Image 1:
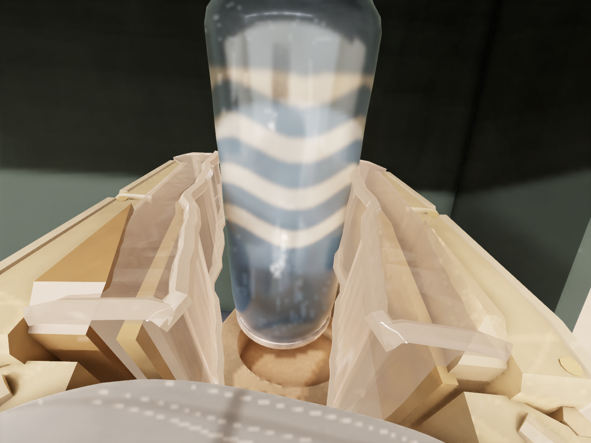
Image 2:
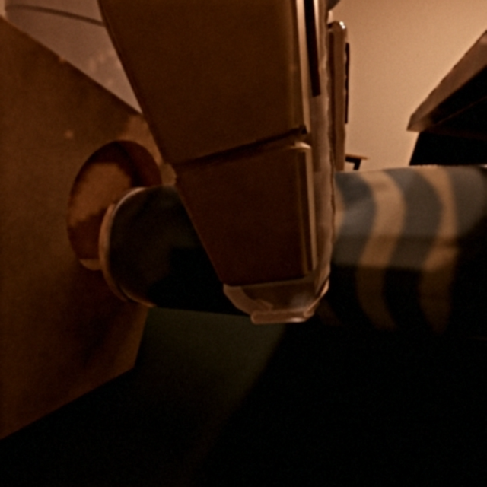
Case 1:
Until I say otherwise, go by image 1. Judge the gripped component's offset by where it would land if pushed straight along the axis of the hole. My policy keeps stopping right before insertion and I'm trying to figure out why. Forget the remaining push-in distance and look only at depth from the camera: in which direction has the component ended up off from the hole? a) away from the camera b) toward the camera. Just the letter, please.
a
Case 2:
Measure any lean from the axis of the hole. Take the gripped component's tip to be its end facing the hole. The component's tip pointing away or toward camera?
away
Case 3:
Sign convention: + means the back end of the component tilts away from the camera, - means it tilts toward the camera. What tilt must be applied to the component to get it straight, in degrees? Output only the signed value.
+14
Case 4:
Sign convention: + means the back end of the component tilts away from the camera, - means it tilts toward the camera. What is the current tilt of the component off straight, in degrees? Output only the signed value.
-14
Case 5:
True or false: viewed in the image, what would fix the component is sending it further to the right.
True
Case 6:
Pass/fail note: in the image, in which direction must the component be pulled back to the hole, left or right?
Right
